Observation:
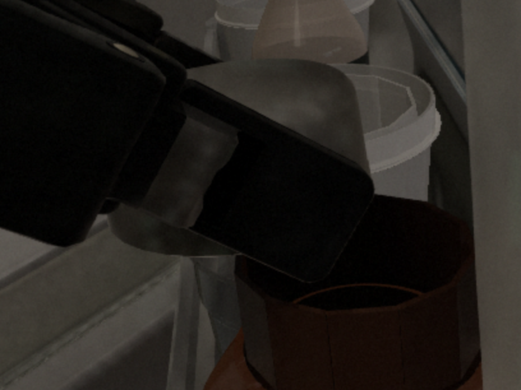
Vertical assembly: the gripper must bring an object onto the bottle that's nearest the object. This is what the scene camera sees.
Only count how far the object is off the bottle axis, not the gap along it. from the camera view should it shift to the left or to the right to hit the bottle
to the right
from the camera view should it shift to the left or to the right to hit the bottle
to the right
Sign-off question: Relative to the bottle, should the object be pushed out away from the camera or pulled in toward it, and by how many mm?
In toward the camera, 8.3 mm
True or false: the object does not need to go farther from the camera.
True
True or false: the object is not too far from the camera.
False
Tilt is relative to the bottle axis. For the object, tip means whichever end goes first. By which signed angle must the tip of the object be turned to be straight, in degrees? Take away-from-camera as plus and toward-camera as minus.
+4°
